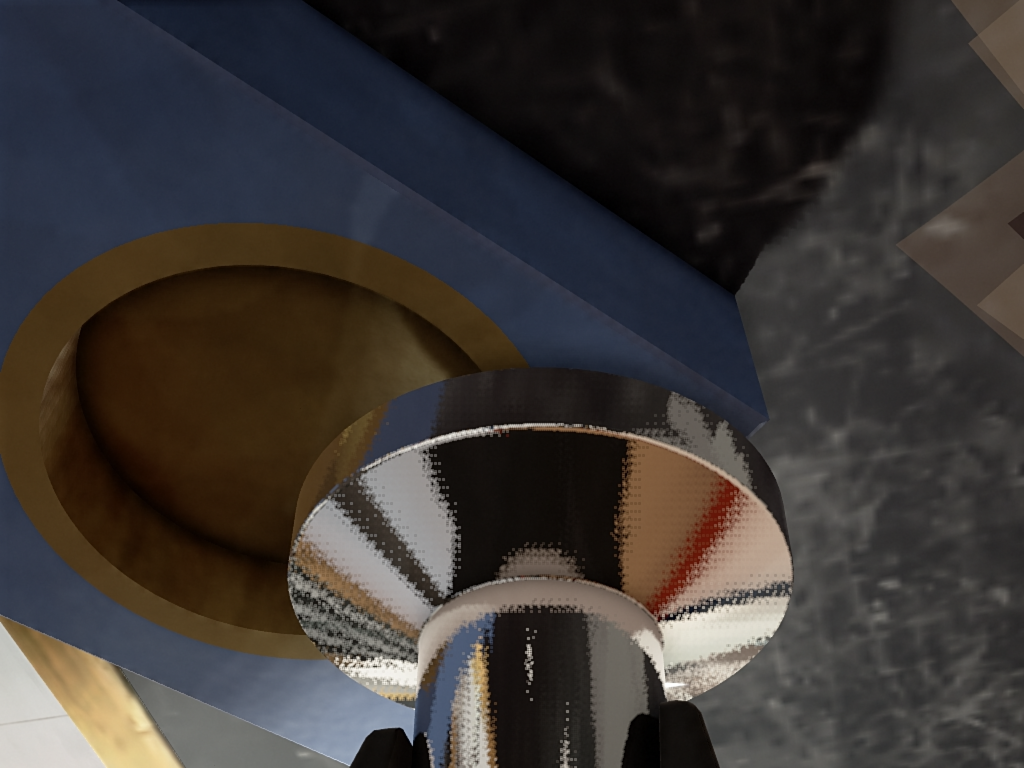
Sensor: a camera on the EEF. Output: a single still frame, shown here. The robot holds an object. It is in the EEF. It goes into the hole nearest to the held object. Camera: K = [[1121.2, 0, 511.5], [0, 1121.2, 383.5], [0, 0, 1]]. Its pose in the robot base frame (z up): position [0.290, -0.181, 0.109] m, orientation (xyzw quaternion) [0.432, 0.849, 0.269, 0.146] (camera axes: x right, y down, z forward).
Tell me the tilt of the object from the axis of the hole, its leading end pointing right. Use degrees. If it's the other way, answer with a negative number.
-2

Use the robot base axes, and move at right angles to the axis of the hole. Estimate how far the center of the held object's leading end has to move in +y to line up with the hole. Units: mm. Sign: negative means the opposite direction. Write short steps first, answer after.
Move right ≈ -32.6 mm, along [-0.45, 0.89, 0.00]
Move away from the camera ≈ 9.2 mm, along [0.89, 0.45, 0.00]
y: -32.6 × 0.89 + 9.2 × 0.45 = -24.9 mm
So: -24.9

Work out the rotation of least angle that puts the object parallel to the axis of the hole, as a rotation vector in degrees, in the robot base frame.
[5, -6, 0]

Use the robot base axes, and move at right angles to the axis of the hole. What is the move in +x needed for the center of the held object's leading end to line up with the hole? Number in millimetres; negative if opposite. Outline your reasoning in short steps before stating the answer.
Move right ≈ -32.6 mm, along [-0.45, 0.89, 0.00]
Move away from the camera ≈ 9.2 mm, along [0.89, 0.45, 0.00]
x: -32.6 × -0.45 + 9.2 × 0.89 = 22.9 mm
So: 22.9

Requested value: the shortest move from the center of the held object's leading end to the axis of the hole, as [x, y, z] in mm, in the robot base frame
[22.8, -25.0, 0.0]

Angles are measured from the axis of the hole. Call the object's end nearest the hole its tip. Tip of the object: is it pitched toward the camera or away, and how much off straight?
Toward, 8°

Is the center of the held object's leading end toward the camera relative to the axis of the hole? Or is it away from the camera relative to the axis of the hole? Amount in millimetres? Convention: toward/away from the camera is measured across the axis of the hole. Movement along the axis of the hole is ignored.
9.2 mm toward

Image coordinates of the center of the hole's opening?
(282, 472)

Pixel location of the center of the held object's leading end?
(539, 544)

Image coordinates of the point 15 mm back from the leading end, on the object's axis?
(540, 654)

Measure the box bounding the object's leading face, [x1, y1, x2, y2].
[295, 367, 784, 675]

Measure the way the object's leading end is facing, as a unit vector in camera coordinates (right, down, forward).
[0.01, -0.69, 0.73]

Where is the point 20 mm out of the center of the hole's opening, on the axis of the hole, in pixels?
(251, 583)

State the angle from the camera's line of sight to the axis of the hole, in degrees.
42

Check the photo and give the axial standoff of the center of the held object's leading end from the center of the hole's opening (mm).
17.0
